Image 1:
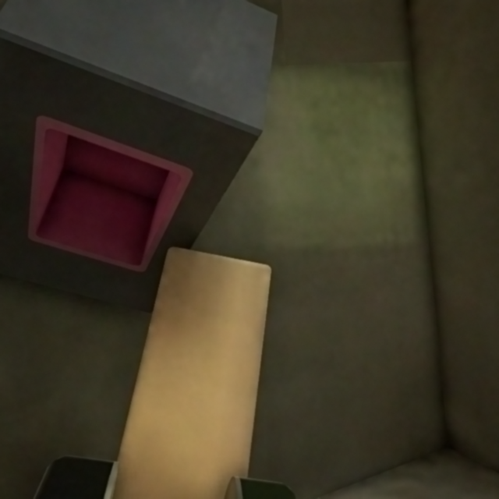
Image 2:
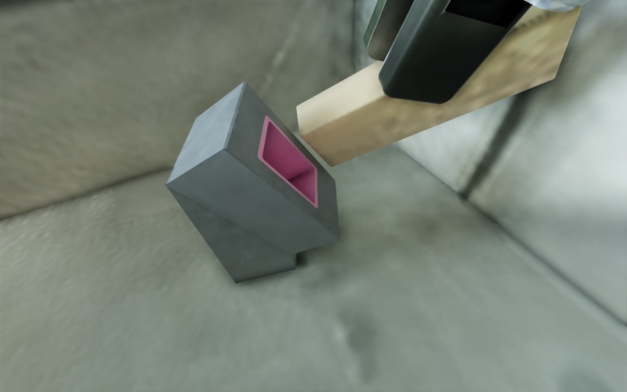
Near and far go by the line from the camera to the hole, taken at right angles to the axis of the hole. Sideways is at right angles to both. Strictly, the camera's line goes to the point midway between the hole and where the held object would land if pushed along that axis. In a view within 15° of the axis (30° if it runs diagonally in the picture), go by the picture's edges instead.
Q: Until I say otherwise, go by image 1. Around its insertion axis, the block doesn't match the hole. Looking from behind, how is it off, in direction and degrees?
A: Counter-clockwise by 11°
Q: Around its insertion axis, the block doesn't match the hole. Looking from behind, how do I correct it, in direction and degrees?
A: Clockwise by 11°
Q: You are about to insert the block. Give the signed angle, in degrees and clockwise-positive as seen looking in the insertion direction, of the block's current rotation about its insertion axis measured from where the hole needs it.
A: -11°
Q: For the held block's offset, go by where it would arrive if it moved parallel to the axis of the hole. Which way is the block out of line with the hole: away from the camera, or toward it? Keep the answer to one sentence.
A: It is out of line away from the camera.
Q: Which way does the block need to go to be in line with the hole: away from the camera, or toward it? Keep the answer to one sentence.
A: It needs to go toward the camera.
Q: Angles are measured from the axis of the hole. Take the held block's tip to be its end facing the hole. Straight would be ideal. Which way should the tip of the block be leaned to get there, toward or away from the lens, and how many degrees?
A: Away from the lens, 2°
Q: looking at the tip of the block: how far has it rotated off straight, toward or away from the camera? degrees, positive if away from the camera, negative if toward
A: -2°
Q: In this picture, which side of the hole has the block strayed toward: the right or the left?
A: It has strayed toward the right.
